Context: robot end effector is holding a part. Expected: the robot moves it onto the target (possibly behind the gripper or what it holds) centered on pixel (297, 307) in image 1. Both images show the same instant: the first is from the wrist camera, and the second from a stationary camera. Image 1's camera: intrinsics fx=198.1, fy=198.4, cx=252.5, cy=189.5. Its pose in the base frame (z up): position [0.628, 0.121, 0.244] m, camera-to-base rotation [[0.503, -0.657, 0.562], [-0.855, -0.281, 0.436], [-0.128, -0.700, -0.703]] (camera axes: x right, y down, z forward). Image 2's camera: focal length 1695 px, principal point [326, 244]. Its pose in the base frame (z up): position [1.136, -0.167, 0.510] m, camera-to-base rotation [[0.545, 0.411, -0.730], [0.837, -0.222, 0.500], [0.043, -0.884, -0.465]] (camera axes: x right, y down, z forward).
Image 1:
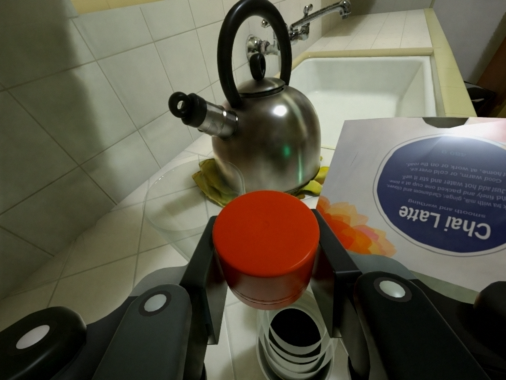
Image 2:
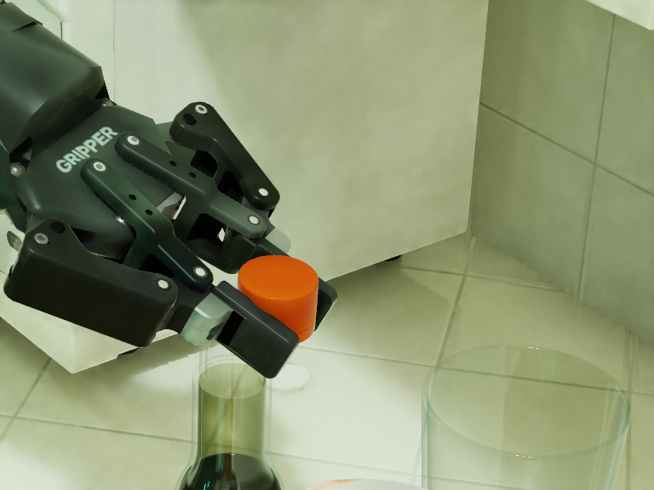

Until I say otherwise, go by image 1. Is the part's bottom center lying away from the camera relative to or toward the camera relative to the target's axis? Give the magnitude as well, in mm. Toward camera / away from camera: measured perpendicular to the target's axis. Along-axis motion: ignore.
away, 13 mm
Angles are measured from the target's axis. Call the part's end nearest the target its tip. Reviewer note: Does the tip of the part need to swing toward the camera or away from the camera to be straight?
The tip needs to swing 4° away from the camera.
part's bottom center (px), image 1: [267, 262]
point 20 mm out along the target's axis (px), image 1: [299, 286]
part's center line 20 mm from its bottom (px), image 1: [265, 229]
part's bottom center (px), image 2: [274, 324]
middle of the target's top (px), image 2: [233, 338]
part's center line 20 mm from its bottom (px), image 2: [278, 281]
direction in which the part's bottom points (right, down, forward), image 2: [-0.08, 0.84, 0.53]
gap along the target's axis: 6 mm
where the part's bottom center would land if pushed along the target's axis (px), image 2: [274, 337]
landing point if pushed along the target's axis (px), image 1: [268, 269]
